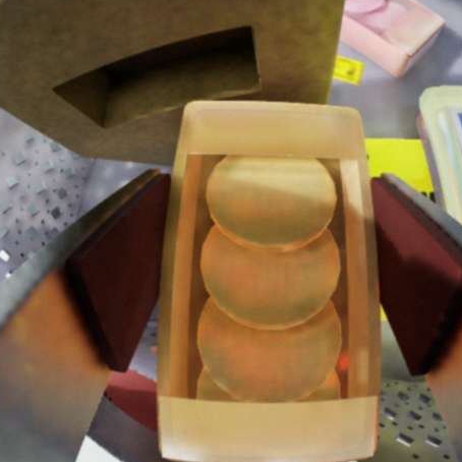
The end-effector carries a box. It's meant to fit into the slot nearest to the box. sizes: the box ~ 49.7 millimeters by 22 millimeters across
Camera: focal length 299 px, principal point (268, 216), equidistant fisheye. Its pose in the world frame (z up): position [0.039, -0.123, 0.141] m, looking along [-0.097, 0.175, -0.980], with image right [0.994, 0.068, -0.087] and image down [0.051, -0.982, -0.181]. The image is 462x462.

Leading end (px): (271, 123)
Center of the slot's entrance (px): (158, 84)
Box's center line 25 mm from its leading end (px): (270, 199)
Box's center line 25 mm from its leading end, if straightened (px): (284, 202)
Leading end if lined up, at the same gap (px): (157, 106)
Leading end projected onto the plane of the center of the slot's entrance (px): (268, 104)
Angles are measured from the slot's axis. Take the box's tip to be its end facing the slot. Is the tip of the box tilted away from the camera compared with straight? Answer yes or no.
yes
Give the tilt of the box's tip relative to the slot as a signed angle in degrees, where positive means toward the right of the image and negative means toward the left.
+9°
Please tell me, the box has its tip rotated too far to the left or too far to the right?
Too far to the right.
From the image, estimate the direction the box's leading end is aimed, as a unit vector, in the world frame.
[-0.07, 0.99, -0.14]
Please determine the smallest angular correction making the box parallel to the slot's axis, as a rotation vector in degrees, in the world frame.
[8, 2, 8]
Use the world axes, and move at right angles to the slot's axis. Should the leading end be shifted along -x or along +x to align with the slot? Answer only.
-x
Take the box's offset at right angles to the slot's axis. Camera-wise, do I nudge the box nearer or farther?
nearer
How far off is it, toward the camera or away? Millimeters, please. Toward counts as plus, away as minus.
-15.6 mm
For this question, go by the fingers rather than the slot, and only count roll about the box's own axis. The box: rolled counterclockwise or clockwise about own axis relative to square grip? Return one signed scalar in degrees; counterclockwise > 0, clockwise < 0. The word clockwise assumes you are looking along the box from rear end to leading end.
-2
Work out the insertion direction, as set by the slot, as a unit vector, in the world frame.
[-0.20, 0.98, 0.00]
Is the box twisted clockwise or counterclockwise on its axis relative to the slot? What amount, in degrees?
Clockwise, 8°
